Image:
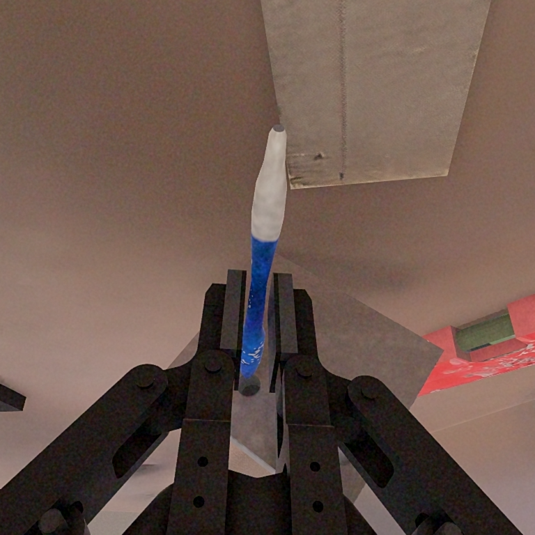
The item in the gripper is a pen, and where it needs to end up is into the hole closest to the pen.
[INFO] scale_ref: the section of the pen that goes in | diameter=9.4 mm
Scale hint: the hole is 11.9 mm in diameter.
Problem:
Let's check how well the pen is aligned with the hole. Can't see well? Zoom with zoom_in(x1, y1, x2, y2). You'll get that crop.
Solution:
zoom_in(180, 340, 280, 440)
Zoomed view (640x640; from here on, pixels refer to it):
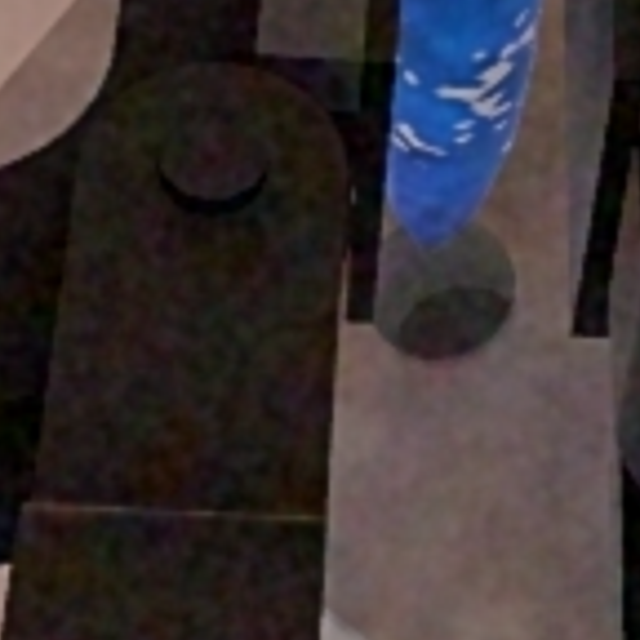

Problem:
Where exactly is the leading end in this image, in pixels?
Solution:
(428, 243)

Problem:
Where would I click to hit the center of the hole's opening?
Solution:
(439, 285)

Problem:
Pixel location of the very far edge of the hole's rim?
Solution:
(417, 216)

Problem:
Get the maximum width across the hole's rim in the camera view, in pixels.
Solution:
153 px

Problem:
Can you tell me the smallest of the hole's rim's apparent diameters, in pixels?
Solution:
145 px

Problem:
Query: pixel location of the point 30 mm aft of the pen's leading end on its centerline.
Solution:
(451, 69)

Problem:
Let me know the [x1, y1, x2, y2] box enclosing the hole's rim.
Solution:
[364, 212, 515, 360]

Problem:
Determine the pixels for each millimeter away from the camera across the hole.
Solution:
12.3

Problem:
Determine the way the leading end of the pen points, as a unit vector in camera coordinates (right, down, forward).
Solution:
[-0.09, 0.59, 0.81]

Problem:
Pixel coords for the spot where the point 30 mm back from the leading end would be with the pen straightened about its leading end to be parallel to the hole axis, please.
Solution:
(382, 101)

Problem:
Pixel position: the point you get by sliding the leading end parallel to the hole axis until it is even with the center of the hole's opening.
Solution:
(438, 275)

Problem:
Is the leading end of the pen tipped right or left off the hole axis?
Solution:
left

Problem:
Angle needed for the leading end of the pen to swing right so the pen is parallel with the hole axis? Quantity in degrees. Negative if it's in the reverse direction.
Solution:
10.0

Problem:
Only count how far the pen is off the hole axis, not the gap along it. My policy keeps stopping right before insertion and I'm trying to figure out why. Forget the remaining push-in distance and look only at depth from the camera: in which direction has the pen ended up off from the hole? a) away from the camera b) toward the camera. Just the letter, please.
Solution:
a

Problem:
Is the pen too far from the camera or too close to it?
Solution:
Too far from the camera, by 0.8 mm.
